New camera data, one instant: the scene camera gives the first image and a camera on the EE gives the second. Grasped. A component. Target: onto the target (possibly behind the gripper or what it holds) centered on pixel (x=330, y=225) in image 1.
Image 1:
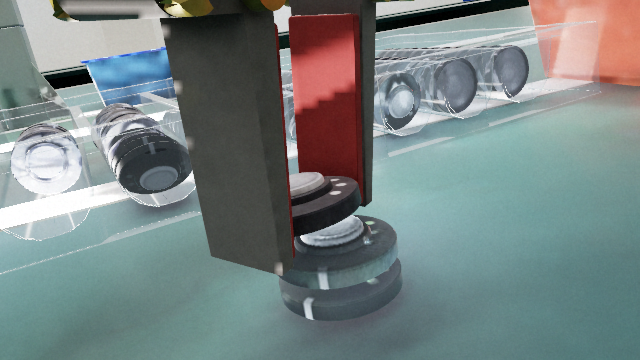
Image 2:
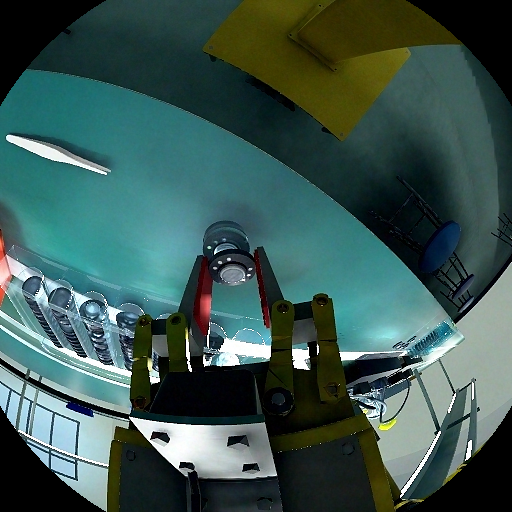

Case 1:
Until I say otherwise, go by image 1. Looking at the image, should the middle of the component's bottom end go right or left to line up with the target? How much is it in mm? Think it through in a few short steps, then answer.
Leading end at (299, 213), target at (330, 225)
Gap along the axis ≈ 4.2 mm
Pushed straight on, it lands at (302, 226)
Its miss has a component of 28.8 px left
Scale that way ≈ 3.5 px/mm
Offset = 28.8 / 3.5 = 8.2 mm
Answer: Right, 8.2 mm
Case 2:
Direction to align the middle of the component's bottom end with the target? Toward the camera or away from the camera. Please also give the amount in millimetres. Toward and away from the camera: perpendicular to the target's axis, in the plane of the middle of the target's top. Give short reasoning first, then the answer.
Image 1: leading end at (299, 213), target at (330, 225)
Image 2: leading end at (232, 265), target at (226, 254)
Let g be the gap along the axis, d the offset away from image 1's camera, and s the offset to the right in image 1
s ≈ -8.2 mm
In image 1 it looks 4.7 mm out along the axis: 0.92 g + 0.4 d + 0.01 s = 4.7
In image 2 it looks 3.9 mm across the axis (right is positive): -0.72 d - 0.69 s = 3.9
Solving: g = 4.1 mm, d = 2.4 mm
Answer: Toward, 2.4 mm
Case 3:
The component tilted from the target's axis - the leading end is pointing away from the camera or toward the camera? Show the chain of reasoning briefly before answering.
If it were straight, the component would be seen about 68° from end-on
It's seen about 72° from end-on
Its tail end leans 72 - 68 = 4° away from the camera, so its leading end points toward the camera
Answer: Toward
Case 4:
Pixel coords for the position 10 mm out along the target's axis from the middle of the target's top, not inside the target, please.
(325, 192)
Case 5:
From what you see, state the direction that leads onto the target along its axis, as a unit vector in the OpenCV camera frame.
[0.15, 0.94, 0.31]
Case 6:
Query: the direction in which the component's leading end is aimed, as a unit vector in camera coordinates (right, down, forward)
[0.22, 0.94, 0.25]
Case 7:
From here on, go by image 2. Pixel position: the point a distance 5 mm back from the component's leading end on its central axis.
(232, 270)
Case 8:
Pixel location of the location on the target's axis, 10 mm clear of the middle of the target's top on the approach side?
(226, 263)
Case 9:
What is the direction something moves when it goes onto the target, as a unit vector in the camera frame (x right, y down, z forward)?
[-0.13, -0.63, 0.76]
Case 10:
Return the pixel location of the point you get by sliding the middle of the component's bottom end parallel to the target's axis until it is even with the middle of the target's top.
(231, 262)
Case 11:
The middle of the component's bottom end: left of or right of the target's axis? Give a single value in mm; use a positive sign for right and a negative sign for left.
+3.8
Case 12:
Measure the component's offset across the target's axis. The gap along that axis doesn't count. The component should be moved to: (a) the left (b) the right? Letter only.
a
